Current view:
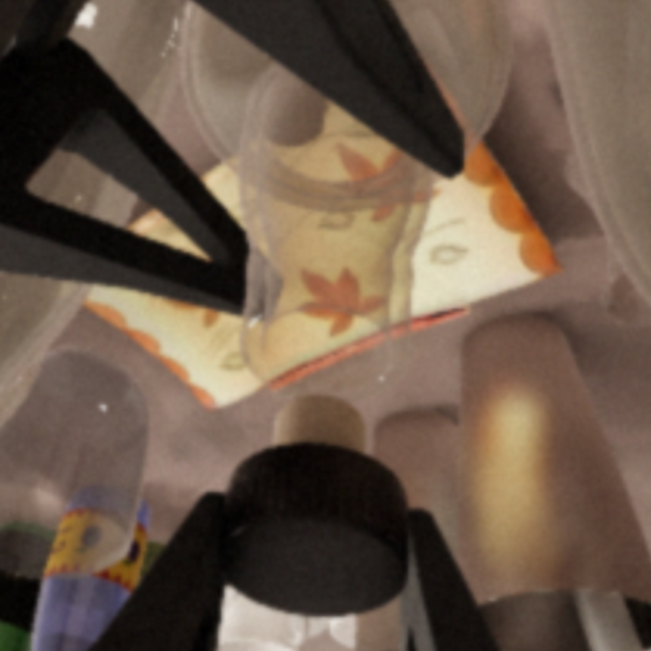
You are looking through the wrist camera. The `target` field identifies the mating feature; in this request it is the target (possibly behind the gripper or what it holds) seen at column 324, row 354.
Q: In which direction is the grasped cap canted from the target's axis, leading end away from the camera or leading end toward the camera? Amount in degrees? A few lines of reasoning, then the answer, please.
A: If it were straight, the grasped cap would be seen about 56° from end-on
It's seen about 50° from end-on
Its tail end leans 56 - 50 = 6° toward the camera, so its leading end points away from the camera
So: away, 6°
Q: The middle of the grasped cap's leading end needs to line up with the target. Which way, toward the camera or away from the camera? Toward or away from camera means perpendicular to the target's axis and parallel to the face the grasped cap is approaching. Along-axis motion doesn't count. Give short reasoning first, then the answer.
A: Leading end at (320,422), target at (324,354)
Gap along the axis ≈ 9.2 mm
Pushed straight in, it lands at (323,379)
Its miss has a component of 24.2 px away from the camera
Scale that way ≈ 3.49 px/mm
Offset = 24.2 / 3.49 = 6.9 mm
So: toward
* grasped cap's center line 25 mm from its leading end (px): (312,557)
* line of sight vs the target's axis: 51°
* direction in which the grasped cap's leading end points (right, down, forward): [0.10, -0.63, 0.77]
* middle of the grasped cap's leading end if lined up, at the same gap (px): (322,398)
